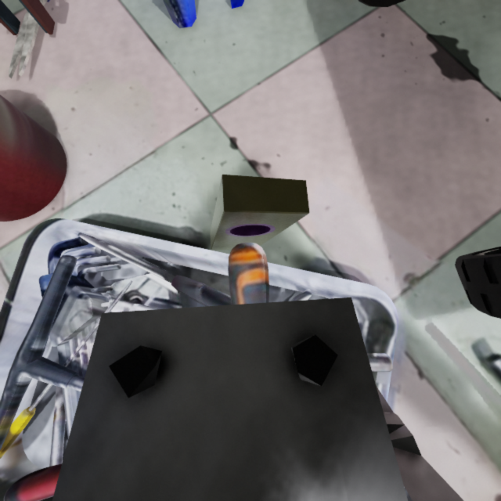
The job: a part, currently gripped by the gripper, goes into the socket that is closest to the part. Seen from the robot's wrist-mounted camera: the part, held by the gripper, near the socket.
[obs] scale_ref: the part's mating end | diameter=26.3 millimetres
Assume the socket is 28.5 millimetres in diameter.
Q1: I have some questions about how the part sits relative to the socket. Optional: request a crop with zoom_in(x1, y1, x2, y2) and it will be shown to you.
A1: zoom_in(190, 200, 300, 310)
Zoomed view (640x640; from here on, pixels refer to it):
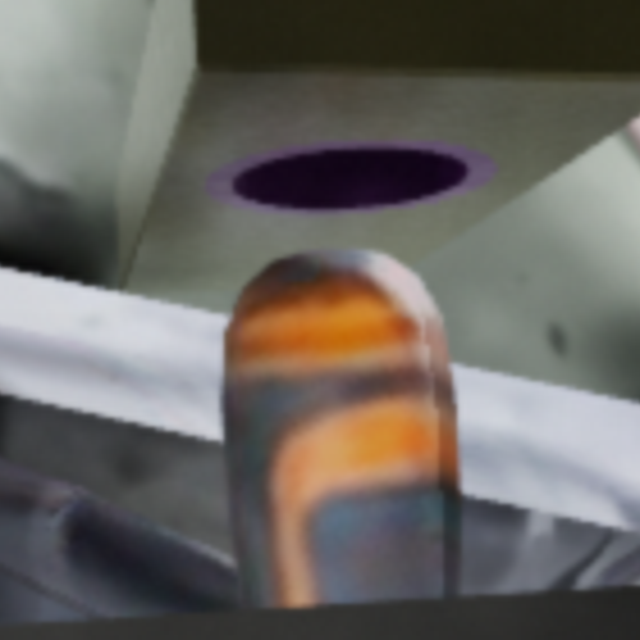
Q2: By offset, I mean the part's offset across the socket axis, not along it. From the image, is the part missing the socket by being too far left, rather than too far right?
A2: Yes
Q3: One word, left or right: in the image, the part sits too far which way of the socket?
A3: left
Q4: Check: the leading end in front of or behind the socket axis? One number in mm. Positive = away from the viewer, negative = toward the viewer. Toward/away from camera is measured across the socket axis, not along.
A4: 0.0
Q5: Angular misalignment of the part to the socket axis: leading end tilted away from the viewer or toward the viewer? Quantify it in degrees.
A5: 6.8° toward
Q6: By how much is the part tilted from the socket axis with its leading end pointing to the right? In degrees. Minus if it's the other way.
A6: -0.1
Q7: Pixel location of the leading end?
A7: [328, 250]
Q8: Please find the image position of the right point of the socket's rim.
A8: [469, 174]
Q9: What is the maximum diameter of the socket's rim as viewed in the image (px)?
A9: 239
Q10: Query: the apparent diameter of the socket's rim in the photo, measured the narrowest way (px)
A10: 60
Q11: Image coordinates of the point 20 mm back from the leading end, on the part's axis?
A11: [339, 416]
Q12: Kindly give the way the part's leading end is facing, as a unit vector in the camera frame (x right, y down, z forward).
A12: [-0.06, -1.00, 0.04]
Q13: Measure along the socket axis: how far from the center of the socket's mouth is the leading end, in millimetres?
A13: 8.3 mm
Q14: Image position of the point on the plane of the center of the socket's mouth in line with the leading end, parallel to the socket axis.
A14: [324, 183]
